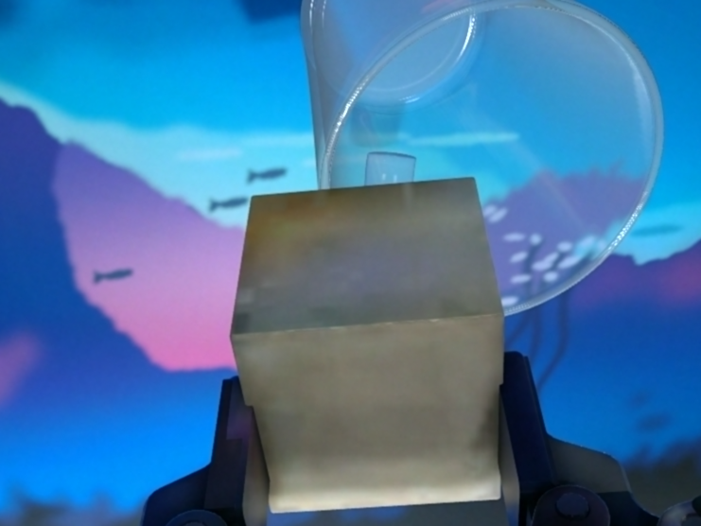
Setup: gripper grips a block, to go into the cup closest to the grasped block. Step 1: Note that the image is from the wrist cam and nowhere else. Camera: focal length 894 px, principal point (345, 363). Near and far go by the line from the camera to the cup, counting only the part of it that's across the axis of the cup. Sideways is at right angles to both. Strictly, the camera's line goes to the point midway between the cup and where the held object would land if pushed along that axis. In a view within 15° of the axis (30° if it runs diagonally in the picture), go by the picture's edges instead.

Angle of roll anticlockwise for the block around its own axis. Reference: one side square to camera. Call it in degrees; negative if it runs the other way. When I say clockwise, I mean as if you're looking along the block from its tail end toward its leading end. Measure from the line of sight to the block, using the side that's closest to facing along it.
3
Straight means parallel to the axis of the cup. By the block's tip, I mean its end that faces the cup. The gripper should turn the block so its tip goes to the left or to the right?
So the tip goes to the left.
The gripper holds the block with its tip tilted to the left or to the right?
The tip is tilted to the right.
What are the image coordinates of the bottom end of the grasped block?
(370, 277)
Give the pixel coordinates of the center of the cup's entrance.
(494, 180)
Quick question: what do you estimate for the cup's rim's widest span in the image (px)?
350 px
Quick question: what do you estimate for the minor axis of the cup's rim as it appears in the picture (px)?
284 px
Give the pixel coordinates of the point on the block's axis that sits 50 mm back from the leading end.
(375, 423)
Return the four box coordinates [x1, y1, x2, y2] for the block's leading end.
[250, 174, 475, 363]
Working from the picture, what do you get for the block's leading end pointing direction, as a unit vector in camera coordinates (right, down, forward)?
[0.00, -0.65, 0.76]
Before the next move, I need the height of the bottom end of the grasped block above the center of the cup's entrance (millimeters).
21 mm
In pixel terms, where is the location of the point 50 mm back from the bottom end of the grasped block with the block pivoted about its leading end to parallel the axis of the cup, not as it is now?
(418, 415)
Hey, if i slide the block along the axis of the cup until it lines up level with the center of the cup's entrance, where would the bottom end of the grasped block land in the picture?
(355, 232)
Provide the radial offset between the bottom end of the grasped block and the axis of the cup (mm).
38 mm
